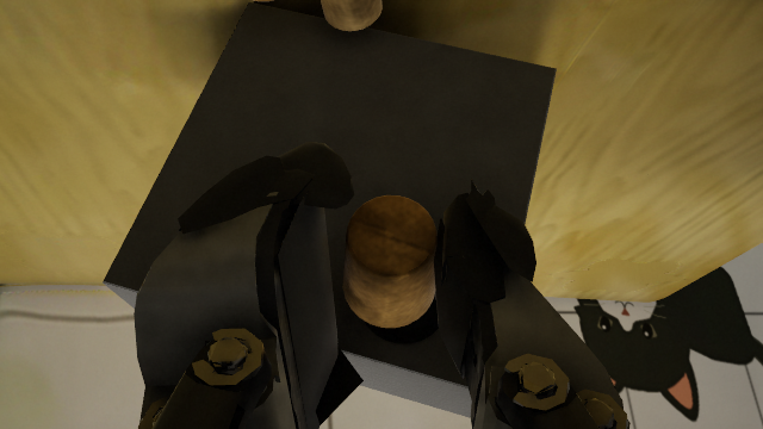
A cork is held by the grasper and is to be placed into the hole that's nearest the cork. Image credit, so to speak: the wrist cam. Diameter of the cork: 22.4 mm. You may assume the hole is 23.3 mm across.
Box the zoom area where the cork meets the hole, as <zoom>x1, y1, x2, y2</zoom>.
<zoom>300, 180, 490, 370</zoom>
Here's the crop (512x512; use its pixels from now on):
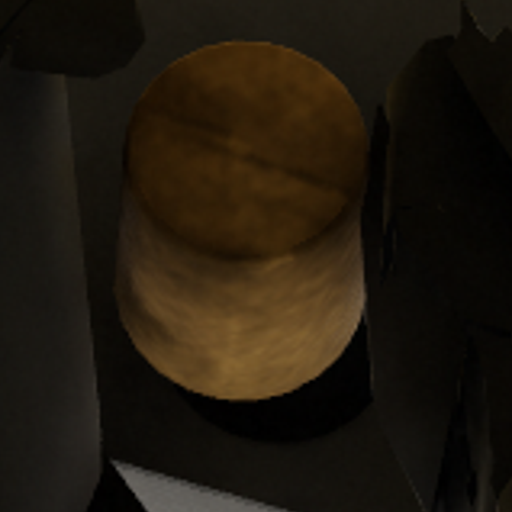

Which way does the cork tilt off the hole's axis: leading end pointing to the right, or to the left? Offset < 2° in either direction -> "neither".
neither

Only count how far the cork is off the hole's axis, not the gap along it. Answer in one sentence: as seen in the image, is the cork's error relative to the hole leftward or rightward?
Its error is leftward.

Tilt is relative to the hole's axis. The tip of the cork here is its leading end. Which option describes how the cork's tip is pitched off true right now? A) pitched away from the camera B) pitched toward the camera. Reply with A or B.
A
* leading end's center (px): (240, 278)
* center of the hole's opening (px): (277, 322)
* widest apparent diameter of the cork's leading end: 252 px
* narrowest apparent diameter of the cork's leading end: 240 px
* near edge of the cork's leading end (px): (232, 402)
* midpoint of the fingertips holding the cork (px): (239, 115)
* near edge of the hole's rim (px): (271, 443)
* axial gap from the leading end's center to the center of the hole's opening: 12.5 mm
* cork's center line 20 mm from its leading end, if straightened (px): (242, 191)
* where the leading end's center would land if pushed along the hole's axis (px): (239, 322)
